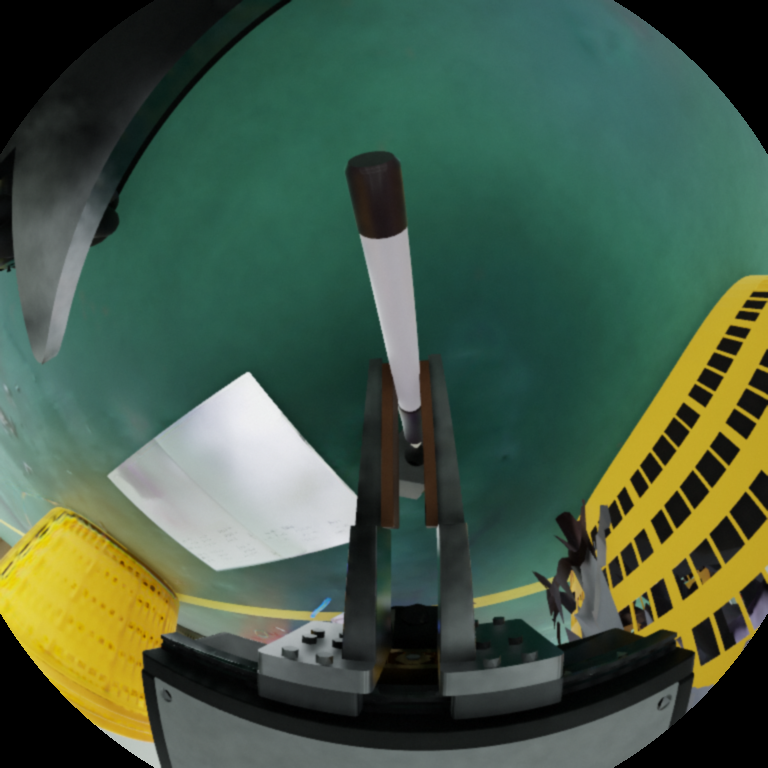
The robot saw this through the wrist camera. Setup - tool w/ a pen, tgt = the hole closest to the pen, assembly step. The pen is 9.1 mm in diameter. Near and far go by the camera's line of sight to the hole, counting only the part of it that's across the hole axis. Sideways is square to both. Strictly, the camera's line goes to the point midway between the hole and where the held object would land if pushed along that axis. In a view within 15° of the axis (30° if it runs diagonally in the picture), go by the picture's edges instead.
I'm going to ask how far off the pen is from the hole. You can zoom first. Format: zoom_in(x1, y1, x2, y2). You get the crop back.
zoom_in(360, 410, 460, 510)
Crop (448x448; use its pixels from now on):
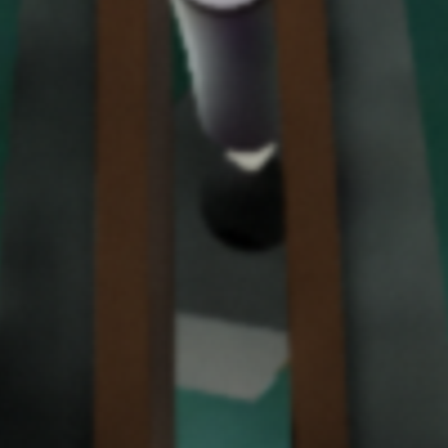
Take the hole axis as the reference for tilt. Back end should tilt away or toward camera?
away
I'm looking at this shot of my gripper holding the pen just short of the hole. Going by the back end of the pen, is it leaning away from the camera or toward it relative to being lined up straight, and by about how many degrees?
Toward the camera, 4°
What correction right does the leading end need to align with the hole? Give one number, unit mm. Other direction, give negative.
1.2
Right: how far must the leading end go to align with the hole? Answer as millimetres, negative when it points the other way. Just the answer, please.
1.2
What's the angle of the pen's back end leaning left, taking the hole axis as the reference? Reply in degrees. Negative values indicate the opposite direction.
7
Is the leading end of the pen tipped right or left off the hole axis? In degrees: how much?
right, 7 degrees
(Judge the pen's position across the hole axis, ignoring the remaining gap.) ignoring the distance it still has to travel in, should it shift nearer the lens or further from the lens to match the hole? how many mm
nearer the lens, 3.5 mm
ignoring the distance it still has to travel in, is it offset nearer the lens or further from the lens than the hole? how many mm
further from the lens, 3.5 mm
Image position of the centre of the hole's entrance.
(252, 201)
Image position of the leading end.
(252, 167)
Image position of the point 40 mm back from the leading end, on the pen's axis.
(235, 42)
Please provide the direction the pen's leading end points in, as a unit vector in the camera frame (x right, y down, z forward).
[0.13, 0.47, 0.87]
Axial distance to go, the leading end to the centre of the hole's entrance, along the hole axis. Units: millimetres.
1.1 mm
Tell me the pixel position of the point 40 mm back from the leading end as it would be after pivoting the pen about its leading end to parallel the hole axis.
(297, 31)
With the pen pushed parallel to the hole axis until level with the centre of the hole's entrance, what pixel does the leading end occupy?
(251, 170)
